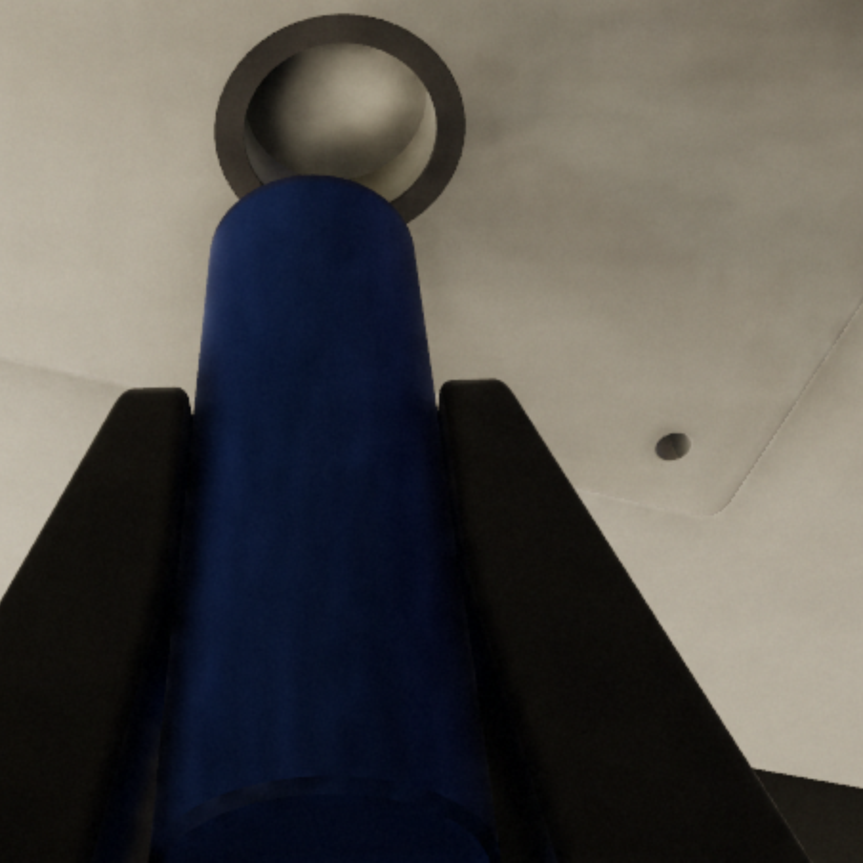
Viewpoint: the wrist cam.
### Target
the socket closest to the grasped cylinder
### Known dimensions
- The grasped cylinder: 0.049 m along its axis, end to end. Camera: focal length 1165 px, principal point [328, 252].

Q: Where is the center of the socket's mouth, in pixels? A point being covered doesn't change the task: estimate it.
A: [340, 135]

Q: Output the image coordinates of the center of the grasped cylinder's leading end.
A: [312, 258]

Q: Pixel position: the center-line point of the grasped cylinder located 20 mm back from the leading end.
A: [315, 435]

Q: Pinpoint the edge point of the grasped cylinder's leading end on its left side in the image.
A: [210, 265]

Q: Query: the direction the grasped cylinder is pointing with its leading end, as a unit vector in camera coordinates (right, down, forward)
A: [-0.02, -0.59, 0.81]

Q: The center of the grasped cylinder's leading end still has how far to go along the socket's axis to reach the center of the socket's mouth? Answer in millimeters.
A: 13.4 mm

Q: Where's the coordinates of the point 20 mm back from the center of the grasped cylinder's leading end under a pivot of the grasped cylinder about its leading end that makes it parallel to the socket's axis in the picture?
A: [322, 415]

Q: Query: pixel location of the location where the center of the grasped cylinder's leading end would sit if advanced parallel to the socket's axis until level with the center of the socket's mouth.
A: [307, 181]

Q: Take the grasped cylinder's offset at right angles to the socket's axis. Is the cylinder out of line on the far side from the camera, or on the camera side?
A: On the far side from the camera, 4.3 mm.

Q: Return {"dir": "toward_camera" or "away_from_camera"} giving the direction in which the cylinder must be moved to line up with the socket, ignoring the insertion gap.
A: {"dir": "toward_camera"}

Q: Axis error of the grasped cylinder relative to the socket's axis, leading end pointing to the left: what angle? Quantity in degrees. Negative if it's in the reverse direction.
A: -2

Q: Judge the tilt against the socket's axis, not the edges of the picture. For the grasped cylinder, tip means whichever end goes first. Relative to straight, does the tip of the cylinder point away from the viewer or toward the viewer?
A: toward

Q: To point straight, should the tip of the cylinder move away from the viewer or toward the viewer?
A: away
